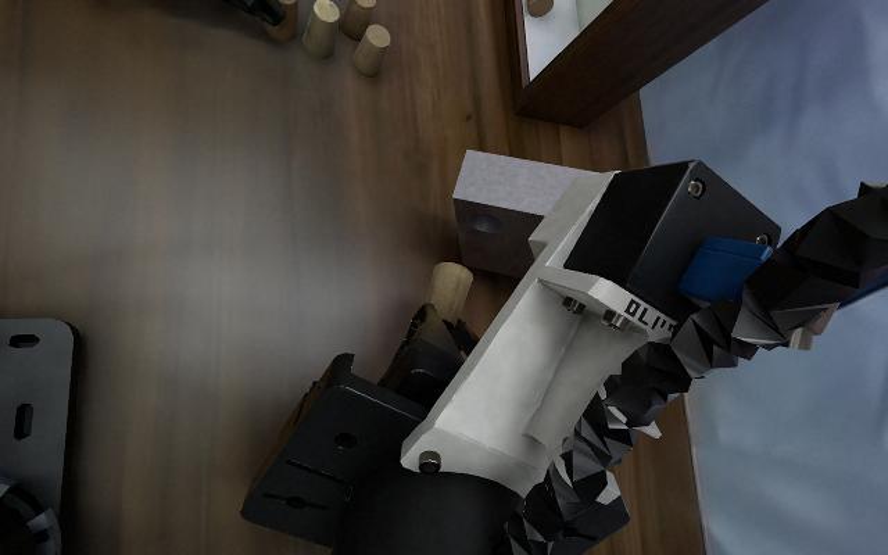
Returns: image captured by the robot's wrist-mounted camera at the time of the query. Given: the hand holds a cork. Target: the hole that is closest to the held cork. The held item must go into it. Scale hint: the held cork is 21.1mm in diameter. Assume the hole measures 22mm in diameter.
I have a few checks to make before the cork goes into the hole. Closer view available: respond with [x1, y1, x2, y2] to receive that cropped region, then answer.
[390, 170, 580, 360]
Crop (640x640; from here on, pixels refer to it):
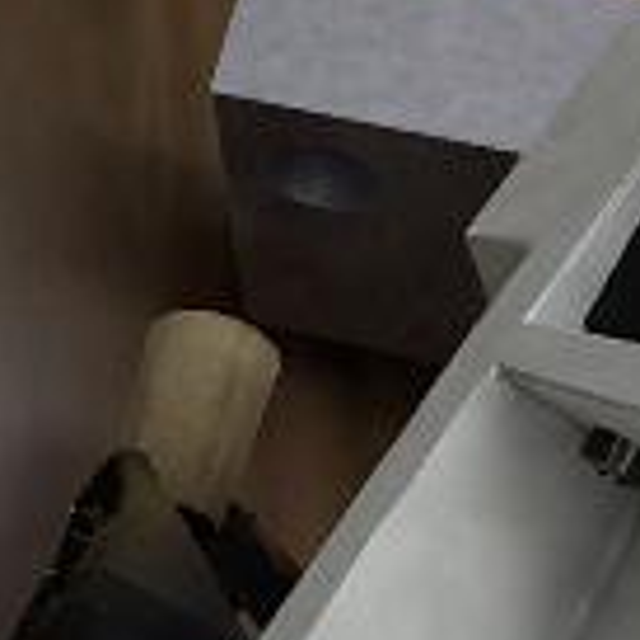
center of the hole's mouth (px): (320,178)
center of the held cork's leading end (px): (214,347)
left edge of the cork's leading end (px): (148,329)
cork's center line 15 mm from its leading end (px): (190,431)
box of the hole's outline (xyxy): [255, 143, 386, 210]
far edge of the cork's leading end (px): (206,379)
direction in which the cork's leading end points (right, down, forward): [0.25, -0.84, 0.48]
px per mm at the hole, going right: 6.1
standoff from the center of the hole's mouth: 33.7 mm
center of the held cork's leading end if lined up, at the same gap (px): (268,367)
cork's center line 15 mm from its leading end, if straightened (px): (188,437)

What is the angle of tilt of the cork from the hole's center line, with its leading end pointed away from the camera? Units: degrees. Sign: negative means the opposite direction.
12

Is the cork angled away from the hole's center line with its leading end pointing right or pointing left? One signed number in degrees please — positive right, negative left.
-1

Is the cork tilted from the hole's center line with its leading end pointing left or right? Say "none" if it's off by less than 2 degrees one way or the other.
none

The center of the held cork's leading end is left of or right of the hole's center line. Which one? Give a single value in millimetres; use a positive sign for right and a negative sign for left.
-9.0
